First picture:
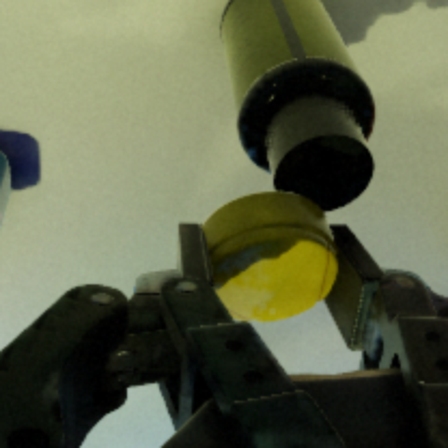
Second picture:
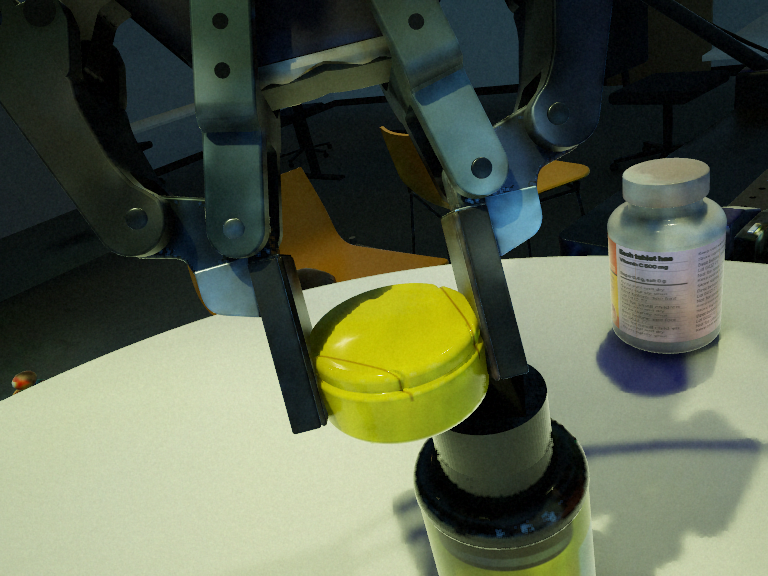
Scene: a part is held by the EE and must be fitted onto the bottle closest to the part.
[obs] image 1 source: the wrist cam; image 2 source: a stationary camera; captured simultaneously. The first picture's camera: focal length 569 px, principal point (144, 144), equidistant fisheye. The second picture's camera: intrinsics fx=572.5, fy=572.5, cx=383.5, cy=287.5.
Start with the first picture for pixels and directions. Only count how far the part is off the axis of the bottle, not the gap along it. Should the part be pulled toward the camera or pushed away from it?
pulled
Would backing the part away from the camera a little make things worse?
Yes
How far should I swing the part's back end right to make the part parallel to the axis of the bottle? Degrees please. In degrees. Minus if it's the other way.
-1
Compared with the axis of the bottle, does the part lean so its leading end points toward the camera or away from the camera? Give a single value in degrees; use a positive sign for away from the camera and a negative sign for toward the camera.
-1
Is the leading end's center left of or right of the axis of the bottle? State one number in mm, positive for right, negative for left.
-22.6
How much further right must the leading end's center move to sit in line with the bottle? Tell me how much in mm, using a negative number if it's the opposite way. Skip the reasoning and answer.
22.6
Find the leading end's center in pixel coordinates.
(263, 239)
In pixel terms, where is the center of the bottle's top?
(324, 175)
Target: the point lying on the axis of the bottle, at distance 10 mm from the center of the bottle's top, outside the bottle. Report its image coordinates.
(331, 197)
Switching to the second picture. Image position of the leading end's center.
(404, 384)
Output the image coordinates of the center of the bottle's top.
(483, 391)
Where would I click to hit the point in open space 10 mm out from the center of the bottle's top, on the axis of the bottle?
(478, 361)
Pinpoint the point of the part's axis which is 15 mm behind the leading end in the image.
(392, 331)
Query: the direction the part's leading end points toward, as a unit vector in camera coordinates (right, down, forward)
[0.20, 0.87, 0.46]
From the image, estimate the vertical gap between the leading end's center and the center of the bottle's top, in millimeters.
17.2 mm
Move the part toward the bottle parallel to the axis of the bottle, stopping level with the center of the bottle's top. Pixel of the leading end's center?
(418, 438)
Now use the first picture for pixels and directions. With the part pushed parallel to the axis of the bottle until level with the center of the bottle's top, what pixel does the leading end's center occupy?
(256, 199)
